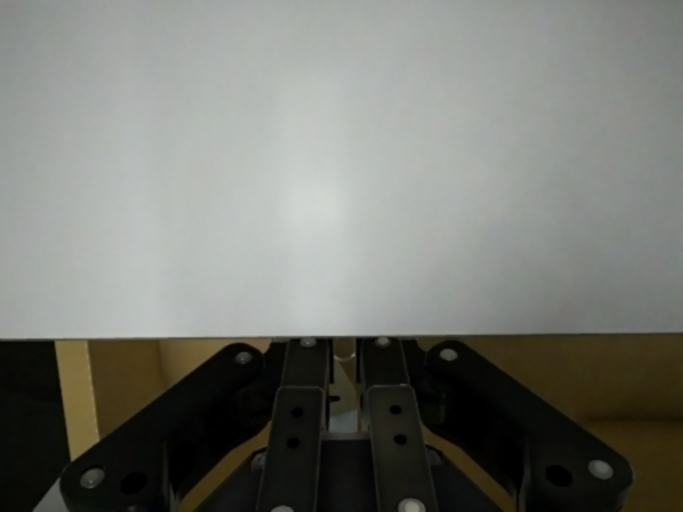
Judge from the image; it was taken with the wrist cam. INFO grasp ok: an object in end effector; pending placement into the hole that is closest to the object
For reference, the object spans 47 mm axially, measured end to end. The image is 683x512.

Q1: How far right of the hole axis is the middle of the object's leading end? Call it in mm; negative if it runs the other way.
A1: 9.2
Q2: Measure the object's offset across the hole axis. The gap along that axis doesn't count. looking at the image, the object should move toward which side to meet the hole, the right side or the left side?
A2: the left side
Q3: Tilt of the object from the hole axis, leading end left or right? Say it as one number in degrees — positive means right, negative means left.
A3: 0
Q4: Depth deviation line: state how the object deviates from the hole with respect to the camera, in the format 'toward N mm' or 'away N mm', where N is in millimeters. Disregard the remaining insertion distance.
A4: toward 11.2 mm
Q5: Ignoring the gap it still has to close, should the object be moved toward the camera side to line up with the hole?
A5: No
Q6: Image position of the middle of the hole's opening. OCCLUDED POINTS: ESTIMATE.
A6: (320, 399)
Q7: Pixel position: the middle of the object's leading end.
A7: (344, 361)
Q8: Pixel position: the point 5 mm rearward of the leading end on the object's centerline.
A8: (344, 350)
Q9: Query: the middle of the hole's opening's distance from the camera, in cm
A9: 24.4 cm
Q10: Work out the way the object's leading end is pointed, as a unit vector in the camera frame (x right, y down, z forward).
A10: [0.00, 0.93, 0.38]
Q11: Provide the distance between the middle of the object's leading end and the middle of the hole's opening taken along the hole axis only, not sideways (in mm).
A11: 21.7 mm
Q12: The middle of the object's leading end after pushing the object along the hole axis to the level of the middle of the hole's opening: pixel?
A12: (343, 412)
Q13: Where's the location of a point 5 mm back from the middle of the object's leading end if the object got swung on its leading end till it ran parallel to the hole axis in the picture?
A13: (344, 349)
